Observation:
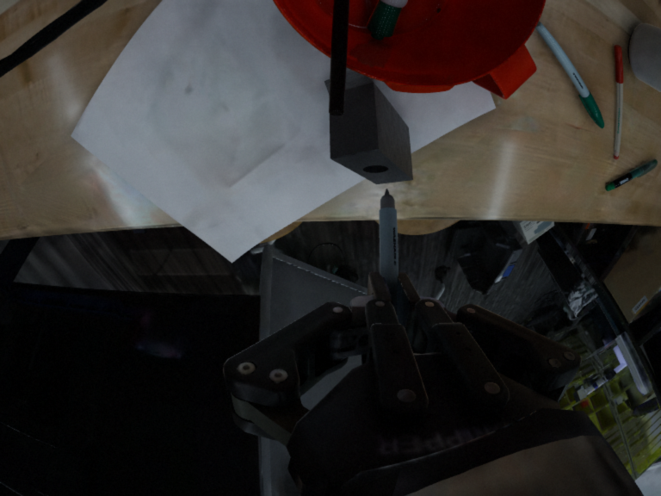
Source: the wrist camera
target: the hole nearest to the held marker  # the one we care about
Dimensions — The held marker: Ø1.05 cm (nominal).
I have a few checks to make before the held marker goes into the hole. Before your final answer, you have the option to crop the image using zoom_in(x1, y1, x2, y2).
zoom_in(340, 150, 450, 260)
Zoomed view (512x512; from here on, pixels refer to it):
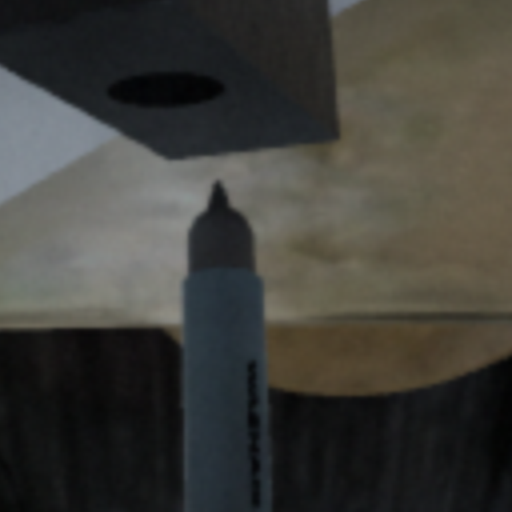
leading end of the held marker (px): (218, 182)
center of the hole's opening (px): (165, 90)
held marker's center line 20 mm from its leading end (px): (223, 322)
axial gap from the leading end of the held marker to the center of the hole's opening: 12 mm
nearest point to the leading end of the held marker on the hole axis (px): (170, 179)
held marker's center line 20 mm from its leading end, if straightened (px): (224, 333)
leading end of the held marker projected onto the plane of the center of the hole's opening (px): (213, 93)

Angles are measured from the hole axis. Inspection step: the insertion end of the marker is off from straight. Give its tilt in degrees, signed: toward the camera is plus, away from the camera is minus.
-15°

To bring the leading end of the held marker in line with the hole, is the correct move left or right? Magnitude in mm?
6 mm left
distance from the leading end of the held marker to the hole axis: 7 mm
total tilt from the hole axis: 15°
